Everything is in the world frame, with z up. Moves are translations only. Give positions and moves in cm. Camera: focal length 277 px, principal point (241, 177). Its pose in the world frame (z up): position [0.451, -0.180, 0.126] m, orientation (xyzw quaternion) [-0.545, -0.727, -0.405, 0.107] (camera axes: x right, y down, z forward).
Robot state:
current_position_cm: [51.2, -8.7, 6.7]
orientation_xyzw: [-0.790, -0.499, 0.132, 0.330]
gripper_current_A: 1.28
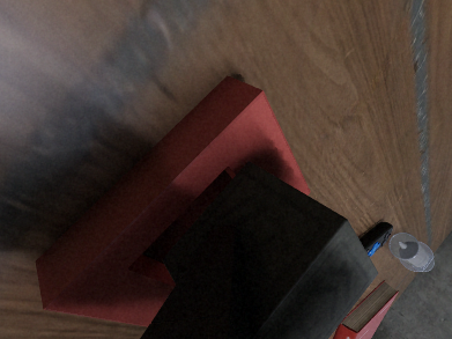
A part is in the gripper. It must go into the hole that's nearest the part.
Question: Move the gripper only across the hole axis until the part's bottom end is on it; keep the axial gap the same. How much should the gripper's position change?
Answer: [1.0, -0.5, 0.0]
